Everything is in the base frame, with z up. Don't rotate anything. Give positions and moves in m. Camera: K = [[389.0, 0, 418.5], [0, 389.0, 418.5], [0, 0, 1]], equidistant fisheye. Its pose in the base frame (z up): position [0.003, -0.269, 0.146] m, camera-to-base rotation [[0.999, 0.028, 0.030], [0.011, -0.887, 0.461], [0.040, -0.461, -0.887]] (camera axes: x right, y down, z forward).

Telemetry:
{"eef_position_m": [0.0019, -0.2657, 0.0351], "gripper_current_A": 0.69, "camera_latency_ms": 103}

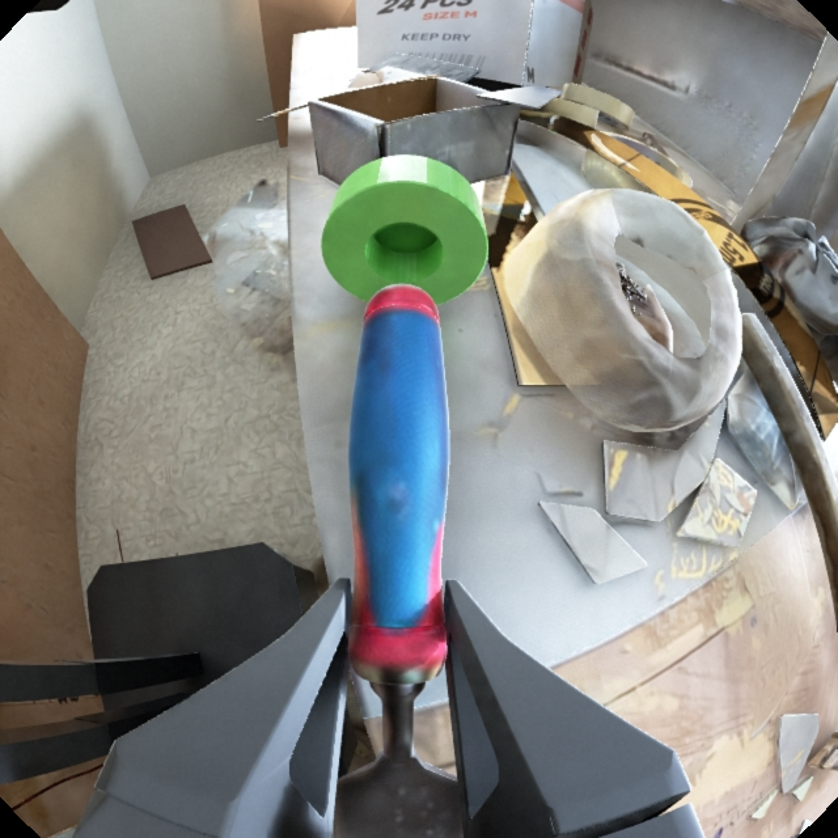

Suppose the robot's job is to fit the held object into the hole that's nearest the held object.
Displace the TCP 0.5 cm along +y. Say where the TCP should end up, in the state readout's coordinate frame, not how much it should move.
[0.0019, -0.2607, 0.0351]
